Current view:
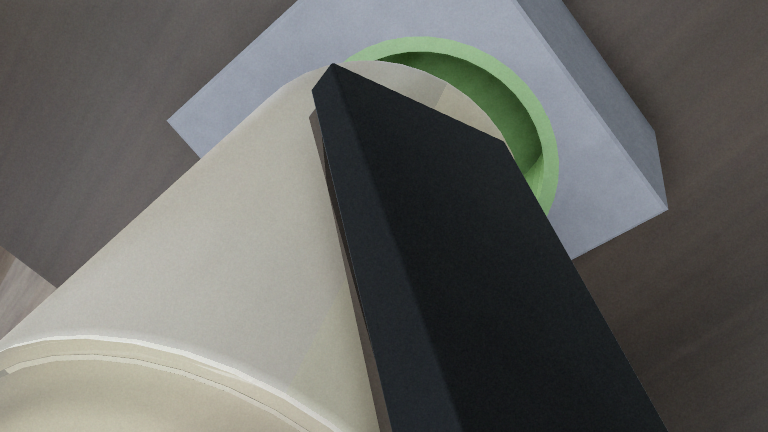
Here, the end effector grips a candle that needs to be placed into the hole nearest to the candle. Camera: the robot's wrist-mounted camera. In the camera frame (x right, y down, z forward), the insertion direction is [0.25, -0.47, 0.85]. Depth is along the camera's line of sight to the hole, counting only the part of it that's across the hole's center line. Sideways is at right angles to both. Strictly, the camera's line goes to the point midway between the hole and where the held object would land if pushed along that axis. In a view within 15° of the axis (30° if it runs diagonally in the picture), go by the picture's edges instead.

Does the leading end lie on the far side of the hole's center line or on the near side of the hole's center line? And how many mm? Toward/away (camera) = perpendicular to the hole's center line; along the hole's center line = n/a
Near side, 8.4 mm
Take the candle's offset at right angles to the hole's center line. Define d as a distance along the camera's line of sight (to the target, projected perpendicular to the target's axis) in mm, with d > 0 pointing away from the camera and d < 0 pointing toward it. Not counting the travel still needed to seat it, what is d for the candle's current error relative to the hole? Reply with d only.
-8.4
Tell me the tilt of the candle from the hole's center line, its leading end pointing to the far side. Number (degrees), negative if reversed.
0
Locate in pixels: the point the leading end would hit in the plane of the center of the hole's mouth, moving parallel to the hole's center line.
(421, 124)
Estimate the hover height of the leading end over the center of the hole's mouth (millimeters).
34.3 mm
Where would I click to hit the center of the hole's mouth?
(425, 166)
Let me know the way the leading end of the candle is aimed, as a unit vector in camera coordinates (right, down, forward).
[0.24, -0.48, 0.84]
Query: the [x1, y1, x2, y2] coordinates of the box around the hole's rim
[315, 51, 543, 264]
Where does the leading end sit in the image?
(381, 195)
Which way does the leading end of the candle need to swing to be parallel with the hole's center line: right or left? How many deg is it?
Right, 1 degree
